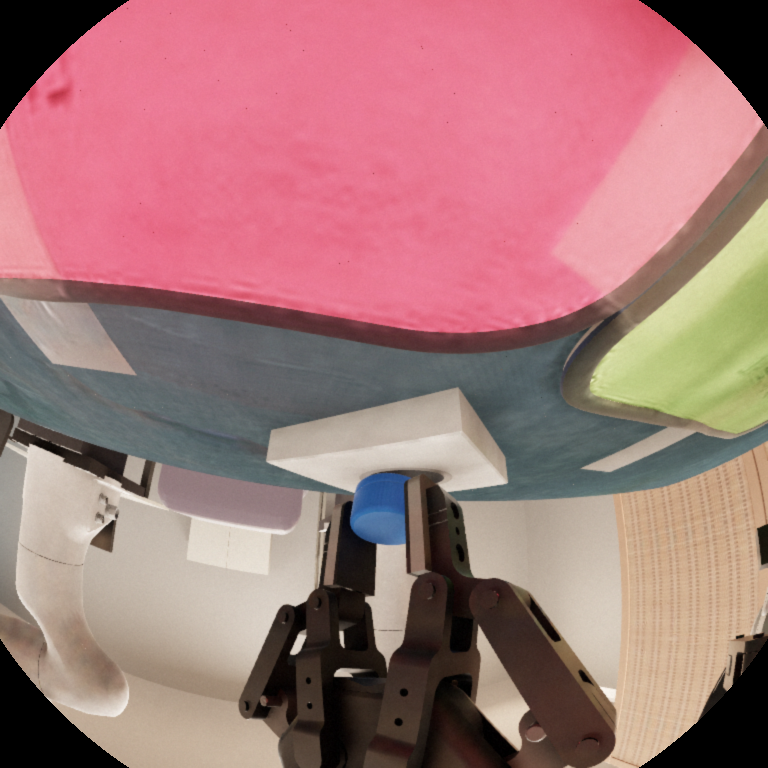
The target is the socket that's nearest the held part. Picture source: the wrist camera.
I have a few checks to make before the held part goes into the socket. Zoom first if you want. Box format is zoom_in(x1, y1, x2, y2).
zoom_in(320, 400, 530, 610)
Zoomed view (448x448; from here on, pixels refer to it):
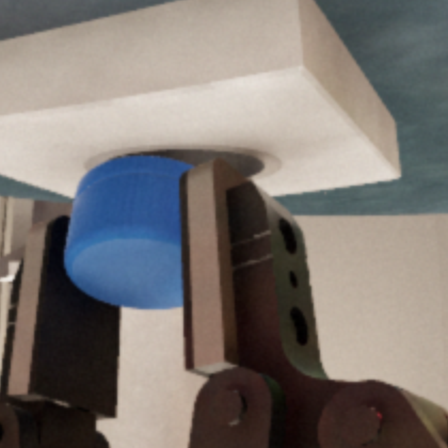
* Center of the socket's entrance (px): (183, 169)
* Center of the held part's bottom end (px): (151, 202)
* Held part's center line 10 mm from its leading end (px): (146, 244)
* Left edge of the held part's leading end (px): (76, 197)
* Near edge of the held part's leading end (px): (153, 153)
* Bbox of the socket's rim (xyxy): [101, 149, 264, 185]
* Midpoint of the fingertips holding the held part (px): (147, 242)
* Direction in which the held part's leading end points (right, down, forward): [0.11, -0.54, 0.83]
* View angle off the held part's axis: 53°
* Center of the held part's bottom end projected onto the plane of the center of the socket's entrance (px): (152, 166)
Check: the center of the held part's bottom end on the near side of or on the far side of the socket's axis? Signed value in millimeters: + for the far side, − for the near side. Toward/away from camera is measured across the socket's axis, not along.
-2.4
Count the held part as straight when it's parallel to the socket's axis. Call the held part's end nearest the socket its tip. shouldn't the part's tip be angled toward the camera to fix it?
yes
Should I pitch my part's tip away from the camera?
No.
